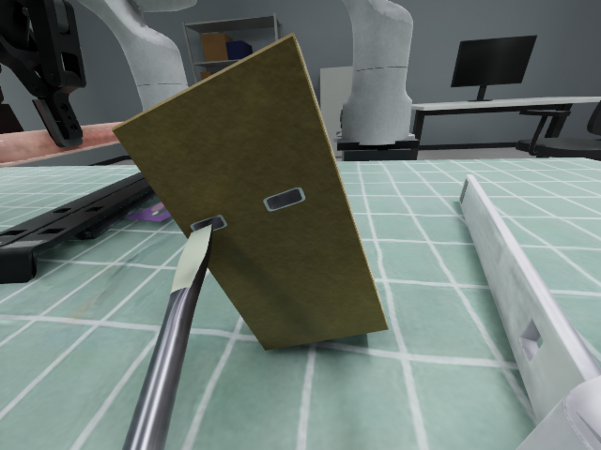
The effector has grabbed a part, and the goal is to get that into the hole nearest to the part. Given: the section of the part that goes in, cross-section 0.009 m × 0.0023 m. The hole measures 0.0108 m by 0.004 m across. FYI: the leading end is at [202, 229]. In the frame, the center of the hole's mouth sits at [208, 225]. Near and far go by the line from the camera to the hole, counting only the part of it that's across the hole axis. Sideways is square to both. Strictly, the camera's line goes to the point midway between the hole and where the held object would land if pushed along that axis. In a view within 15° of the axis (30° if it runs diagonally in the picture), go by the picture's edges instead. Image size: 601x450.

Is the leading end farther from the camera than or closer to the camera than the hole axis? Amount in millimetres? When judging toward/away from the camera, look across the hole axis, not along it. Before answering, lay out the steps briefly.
Leading end at [202, 229], hole at [208, 225]
Gap along the axis ≈ 2.3 mm
Pushed straight in, it lands at [205, 226]
Its miss has a component of 2.8 px farther from the camera
Scale that way ≈ 2.42 px/mm
Offset = 2.8 / 2.42 = 1.2 mm
Final answer: 1.2 mm farther
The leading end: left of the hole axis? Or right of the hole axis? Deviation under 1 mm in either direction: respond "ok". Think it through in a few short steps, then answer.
Leading end at [202, 229], hole at [208, 225]
Gap along the axis ≈ 2.3 mm
Pushed straight in, it lands at [205, 226]
Its miss has a component of 1.9 px left
Scale that way ≈ 3.13 px/mm
Offset = 1.9 / 3.13 = 0.6 mm
Final answer: ok
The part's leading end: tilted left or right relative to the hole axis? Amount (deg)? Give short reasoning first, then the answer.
Leading end at [202, 229]
30 mm back along its center line: [180, 310]
If it were straight, that would be at [137, 298]
The difference has a component of 40.4 px right
At about 4.72 px/mm, that's 40.4 / 4.72 = 8.6 mm
Its rear end leans asin(8.6 / 30) = 17° that way, so its leading end points left
Final answer: 17 degrees left
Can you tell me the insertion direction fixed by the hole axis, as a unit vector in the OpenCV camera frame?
[0.09, -0.47, 0.88]
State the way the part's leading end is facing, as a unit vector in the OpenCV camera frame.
[-0.17, -0.59, 0.79]
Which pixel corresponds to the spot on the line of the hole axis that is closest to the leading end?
[205, 228]
